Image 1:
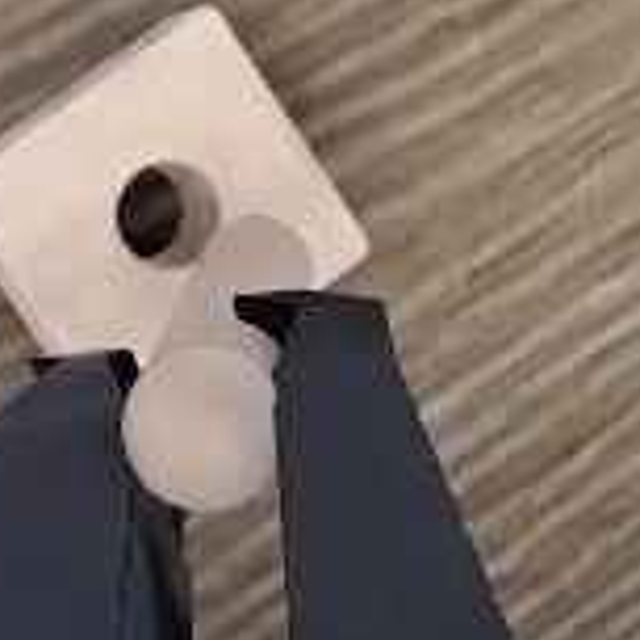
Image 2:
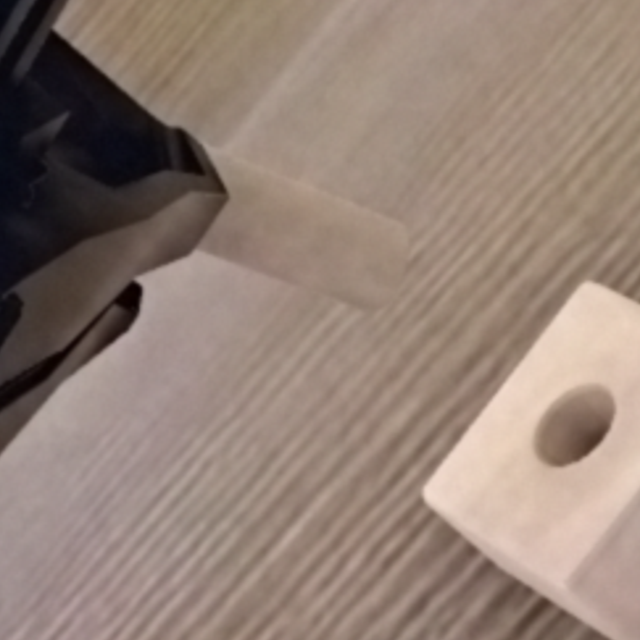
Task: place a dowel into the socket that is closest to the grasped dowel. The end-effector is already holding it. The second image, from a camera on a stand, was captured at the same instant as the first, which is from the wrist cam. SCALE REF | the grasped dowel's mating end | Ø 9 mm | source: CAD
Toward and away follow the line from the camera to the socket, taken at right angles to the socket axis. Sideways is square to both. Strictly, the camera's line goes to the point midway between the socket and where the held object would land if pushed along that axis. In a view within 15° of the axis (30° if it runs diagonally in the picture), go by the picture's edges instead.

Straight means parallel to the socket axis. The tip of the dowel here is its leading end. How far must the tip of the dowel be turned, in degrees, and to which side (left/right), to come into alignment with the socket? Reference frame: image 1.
19 degrees, left
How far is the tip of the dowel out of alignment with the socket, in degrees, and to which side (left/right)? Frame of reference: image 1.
19 degrees, right
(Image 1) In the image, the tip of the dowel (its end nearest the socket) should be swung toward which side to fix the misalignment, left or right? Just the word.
left
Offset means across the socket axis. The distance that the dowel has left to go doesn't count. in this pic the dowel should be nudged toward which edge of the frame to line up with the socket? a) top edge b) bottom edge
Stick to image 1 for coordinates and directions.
a
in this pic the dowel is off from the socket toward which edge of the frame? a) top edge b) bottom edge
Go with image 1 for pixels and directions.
b
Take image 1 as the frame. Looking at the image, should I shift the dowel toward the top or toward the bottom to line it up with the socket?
Shift it toward the top of the image.
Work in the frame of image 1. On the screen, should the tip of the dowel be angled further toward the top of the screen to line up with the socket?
No
